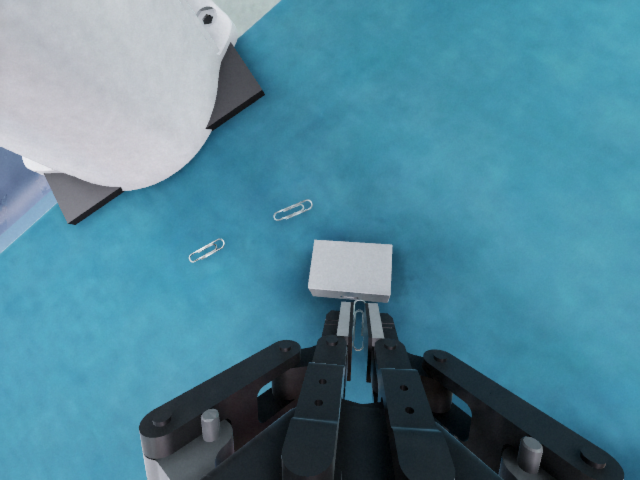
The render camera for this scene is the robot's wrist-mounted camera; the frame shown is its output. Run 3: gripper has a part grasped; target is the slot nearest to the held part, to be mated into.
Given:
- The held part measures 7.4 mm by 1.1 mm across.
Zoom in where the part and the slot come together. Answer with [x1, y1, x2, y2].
[290, 260, 390, 360]
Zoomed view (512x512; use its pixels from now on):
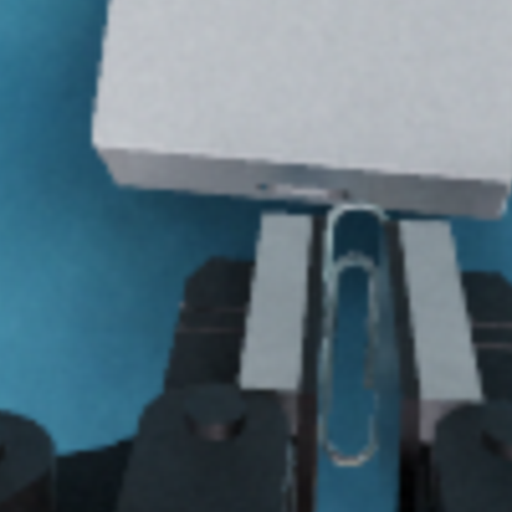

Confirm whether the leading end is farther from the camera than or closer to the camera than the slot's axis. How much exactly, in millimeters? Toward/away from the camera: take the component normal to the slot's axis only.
Unclear from this view: probably between 11 mm closer and 0 mm. A closer look or another angle would help.

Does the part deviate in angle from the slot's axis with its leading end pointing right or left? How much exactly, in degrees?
0.5 degrees left

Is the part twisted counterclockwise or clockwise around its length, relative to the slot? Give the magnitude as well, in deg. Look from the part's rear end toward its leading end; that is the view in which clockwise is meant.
Can't tell exactly from this view: probably between 15.0 degrees clockwise and 20.0 degrees counterclockwise. A closer look or another angle would help.

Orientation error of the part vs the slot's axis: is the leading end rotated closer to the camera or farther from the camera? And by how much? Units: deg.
3.3 degrees closer

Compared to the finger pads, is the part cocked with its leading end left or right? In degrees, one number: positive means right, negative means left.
+2.5

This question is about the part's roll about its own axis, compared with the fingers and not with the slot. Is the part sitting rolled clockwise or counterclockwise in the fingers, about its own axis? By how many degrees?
Can't tell exactly from this view: somewhere between 27.0 degrees clockwise and 9.0 degrees counterclockwise. I'd look again from closer, or from another side.

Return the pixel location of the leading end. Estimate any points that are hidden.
(360, 199)

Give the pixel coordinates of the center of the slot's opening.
(303, 191)

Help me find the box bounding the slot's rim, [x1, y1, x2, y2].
[260, 184, 347, 198]

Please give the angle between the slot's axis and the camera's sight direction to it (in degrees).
76.8

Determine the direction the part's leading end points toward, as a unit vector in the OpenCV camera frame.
[0.11, -0.94, 0.33]

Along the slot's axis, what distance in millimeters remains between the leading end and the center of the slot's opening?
1 mm

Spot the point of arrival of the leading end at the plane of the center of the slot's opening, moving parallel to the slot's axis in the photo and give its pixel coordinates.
(361, 187)
